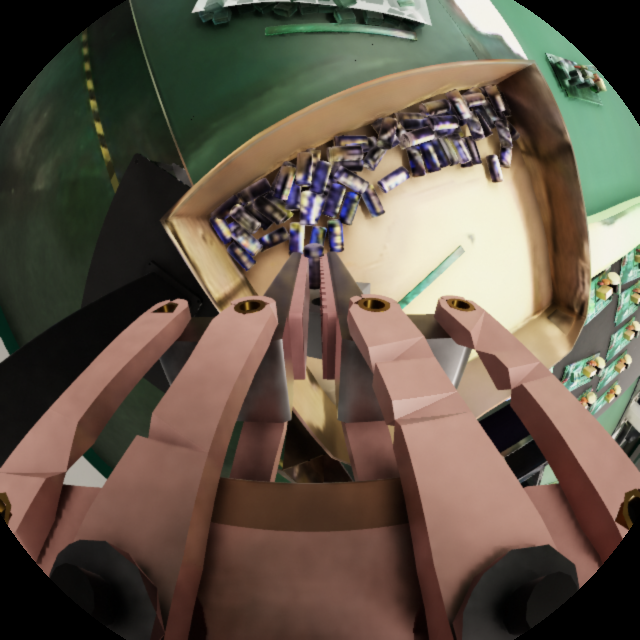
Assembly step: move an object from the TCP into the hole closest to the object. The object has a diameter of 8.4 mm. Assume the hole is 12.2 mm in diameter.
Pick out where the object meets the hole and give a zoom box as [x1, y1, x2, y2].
[260, 220, 360, 320]
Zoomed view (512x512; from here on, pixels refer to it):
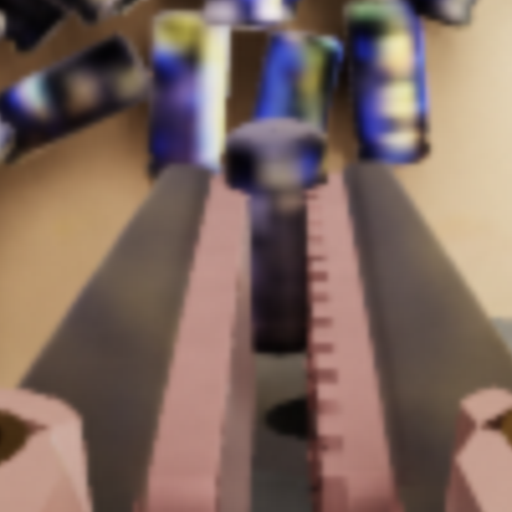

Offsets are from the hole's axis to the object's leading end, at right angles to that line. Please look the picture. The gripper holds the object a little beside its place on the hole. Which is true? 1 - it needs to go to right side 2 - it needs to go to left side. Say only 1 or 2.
1

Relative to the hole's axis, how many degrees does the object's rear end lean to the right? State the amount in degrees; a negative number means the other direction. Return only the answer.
2

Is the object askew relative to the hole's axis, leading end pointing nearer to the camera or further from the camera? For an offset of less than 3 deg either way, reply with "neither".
Further

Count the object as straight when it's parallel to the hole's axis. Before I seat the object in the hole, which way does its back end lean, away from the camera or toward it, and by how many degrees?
Toward the camera, by 10 degrees.
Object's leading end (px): x=281, y=338
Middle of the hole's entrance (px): x=332, y=415
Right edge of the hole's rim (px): x=403, y=411
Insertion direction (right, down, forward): [0.05, 0.91, 0.40]
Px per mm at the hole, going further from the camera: 3.9
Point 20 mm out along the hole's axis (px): x=321, y=186
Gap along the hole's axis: 7.1 mm
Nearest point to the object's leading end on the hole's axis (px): x=328, y=335
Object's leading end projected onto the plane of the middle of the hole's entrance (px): x=286, y=417
